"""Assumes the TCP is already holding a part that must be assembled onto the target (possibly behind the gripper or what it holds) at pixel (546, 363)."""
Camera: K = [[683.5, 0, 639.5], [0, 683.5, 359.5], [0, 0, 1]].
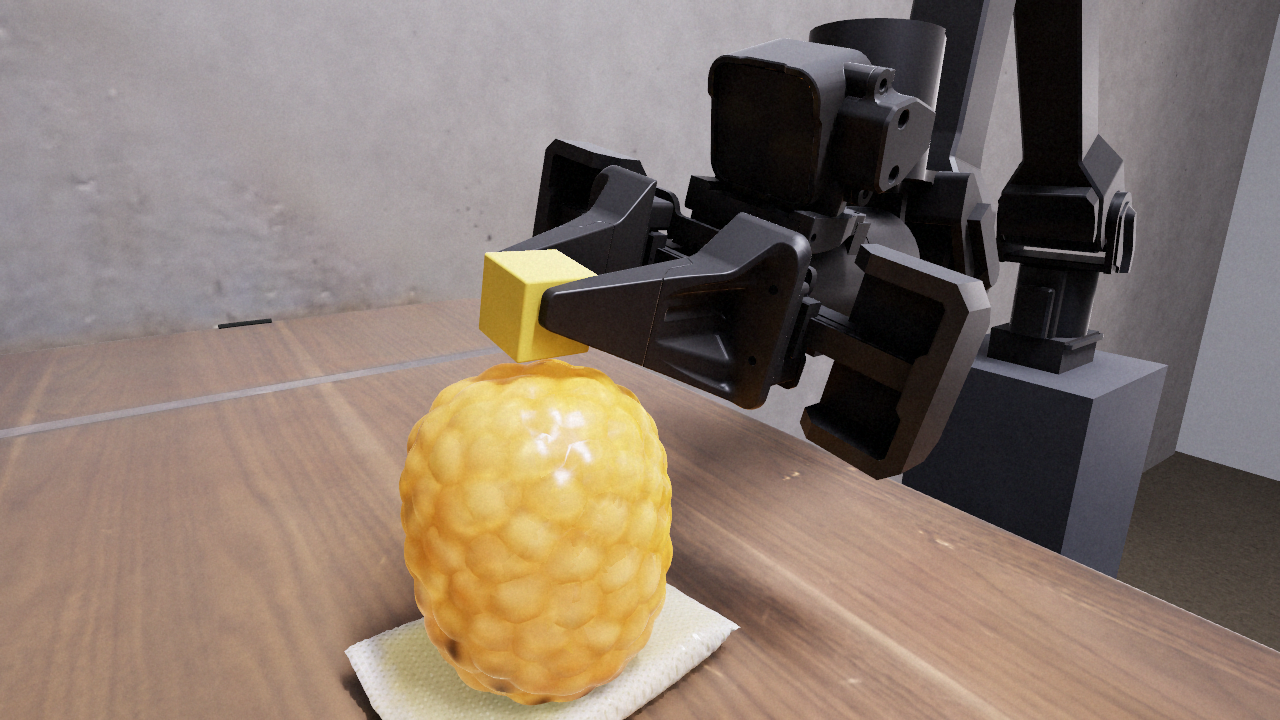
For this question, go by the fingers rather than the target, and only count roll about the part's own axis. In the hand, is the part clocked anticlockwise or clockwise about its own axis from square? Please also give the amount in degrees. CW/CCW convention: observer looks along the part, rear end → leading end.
5° clockwise
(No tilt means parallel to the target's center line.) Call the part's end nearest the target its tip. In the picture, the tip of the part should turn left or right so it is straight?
right
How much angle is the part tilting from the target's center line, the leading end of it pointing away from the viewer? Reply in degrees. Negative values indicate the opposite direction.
+9
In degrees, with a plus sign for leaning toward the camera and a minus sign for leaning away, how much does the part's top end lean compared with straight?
+9°
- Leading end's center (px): (533, 341)
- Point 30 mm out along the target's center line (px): (542, 265)
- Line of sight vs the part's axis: 66°
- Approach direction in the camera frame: [0.00, 0.96, 0.30]
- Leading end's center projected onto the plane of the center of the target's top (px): (534, 362)
